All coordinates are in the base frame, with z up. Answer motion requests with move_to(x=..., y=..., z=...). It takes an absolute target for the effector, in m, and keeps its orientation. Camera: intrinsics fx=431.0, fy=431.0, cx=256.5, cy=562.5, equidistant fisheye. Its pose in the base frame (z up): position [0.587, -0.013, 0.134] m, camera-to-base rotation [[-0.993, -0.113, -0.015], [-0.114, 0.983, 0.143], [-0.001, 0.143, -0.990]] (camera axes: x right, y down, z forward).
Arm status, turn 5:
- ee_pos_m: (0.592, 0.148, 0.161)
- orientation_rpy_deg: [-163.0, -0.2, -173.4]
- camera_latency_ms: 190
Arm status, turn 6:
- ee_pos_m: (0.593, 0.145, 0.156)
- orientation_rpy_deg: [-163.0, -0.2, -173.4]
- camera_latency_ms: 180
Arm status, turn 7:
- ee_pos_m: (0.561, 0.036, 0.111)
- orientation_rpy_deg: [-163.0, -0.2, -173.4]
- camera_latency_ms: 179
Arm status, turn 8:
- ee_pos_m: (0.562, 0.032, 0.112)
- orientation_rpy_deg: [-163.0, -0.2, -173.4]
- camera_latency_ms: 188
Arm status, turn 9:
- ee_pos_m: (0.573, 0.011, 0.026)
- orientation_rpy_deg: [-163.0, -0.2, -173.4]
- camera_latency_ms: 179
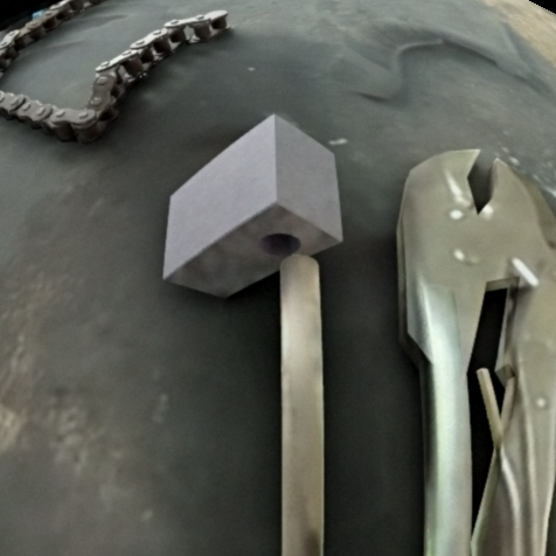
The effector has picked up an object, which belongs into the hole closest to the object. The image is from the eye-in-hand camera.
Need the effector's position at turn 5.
(0.592, 0.148, 0.161)
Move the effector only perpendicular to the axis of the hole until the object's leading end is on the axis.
move_to(x=0.578, y=0.012, z=0.032)
